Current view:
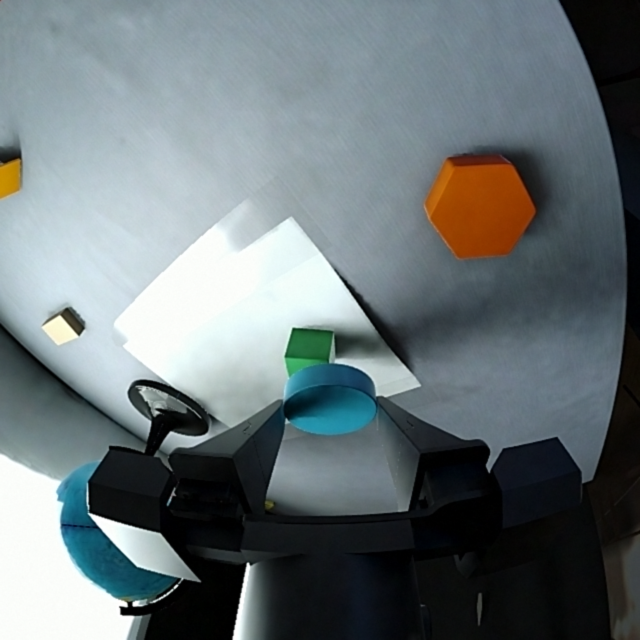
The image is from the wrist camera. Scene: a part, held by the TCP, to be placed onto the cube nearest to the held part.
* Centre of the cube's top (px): [308, 373]
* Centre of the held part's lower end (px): [330, 391]
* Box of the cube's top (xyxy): [282, 357, 331, 388]
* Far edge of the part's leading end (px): [324, 415]
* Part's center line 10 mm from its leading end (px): [330, 406]
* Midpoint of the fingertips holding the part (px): [332, 402]
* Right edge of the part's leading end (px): [374, 394]
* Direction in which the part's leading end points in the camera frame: [0.02, -0.66, 0.75]
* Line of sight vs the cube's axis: 53°
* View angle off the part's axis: 54°
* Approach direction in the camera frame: [0.14, -0.67, 0.73]
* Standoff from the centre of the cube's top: 1.34 cm
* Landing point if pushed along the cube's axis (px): [332, 373]
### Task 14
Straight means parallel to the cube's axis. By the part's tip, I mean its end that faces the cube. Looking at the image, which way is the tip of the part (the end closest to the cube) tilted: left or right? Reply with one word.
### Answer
left
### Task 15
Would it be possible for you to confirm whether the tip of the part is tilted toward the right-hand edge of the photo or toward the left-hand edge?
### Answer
It is tilted toward the left-hand edge.
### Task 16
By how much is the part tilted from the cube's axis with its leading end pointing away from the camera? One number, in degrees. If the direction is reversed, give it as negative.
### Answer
+2
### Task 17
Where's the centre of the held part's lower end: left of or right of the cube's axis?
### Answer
Right
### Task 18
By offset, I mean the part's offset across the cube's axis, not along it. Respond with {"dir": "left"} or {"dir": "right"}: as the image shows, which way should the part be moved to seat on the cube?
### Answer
{"dir": "left"}
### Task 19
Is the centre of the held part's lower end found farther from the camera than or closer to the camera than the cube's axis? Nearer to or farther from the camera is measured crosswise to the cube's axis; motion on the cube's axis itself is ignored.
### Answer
Closer
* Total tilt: 7°
